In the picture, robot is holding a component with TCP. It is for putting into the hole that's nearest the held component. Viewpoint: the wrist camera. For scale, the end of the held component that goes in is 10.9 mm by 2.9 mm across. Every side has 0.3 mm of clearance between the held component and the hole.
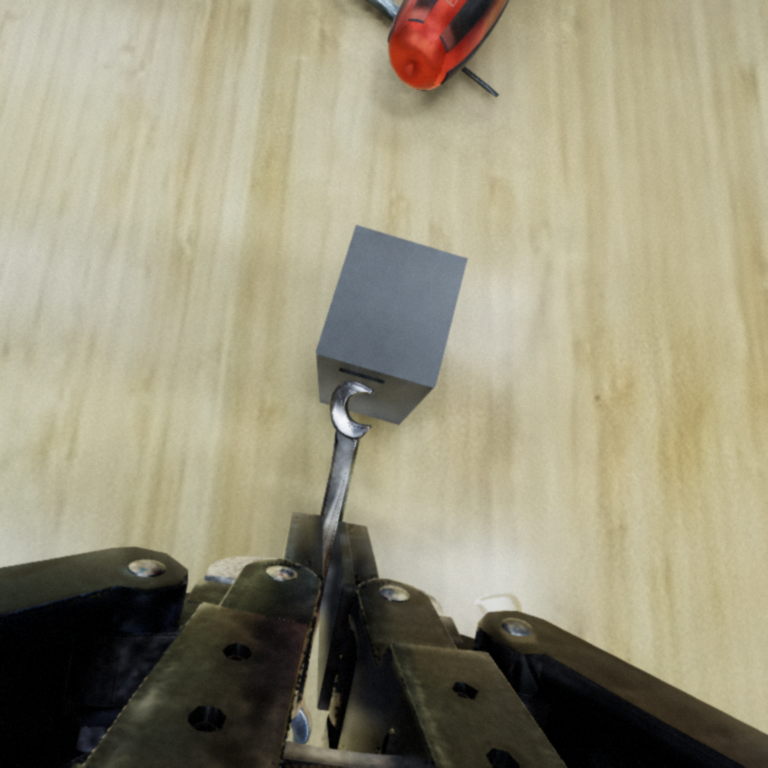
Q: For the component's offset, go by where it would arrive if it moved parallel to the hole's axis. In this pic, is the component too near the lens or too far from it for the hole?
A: Too near

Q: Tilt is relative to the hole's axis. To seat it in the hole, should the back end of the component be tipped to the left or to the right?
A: left

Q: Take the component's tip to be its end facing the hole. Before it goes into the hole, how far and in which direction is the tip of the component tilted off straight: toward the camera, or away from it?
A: 15° toward the camera

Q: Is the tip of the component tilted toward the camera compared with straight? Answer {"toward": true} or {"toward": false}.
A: {"toward": true}

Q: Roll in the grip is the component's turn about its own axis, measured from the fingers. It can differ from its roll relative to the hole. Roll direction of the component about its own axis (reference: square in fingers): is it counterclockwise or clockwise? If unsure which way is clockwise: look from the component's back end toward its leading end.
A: counterclockwise

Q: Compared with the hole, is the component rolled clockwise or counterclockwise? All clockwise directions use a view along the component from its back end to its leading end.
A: counterclockwise

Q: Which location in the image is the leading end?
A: (358, 381)

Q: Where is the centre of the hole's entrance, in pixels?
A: (362, 375)

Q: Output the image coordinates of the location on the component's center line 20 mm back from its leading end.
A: (340, 465)

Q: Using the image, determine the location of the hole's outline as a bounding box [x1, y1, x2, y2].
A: [339, 367, 385, 383]

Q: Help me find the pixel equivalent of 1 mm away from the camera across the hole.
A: 1.0

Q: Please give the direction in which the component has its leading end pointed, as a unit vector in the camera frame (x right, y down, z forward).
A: [0.21, -0.98, -0.01]

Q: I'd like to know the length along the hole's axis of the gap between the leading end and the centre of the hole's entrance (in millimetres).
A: 2.5 mm

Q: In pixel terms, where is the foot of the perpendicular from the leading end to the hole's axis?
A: (359, 385)

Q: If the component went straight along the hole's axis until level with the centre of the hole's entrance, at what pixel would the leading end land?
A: (361, 371)
